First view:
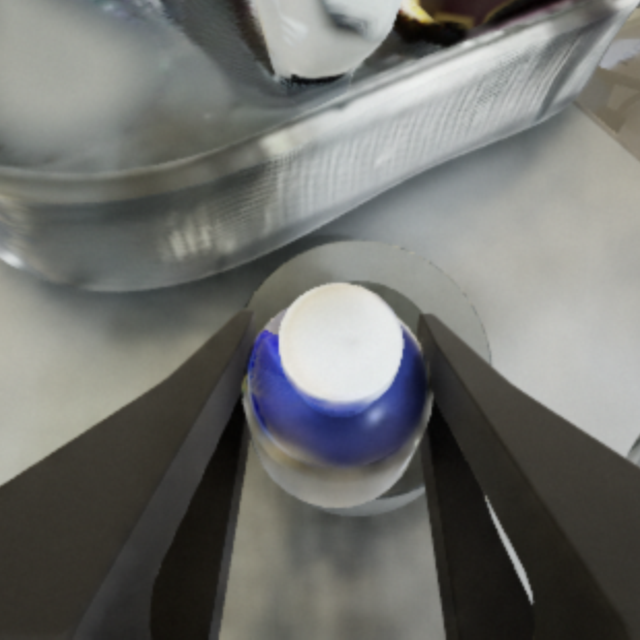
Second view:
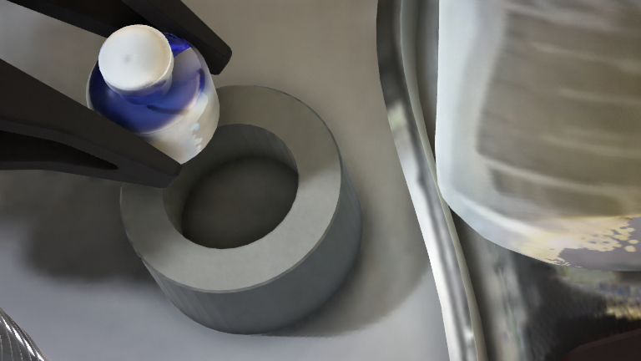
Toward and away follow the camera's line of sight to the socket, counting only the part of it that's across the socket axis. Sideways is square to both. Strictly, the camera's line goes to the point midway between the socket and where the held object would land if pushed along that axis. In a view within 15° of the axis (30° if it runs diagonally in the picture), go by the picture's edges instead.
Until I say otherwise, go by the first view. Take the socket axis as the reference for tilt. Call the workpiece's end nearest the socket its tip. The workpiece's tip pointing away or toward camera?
toward
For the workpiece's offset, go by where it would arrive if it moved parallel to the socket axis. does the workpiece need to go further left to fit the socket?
no
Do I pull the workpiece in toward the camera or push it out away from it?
Push it out away from the camera, 19.5 mm.
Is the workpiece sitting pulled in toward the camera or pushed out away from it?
Pulled in toward the camera, 19.5 mm.
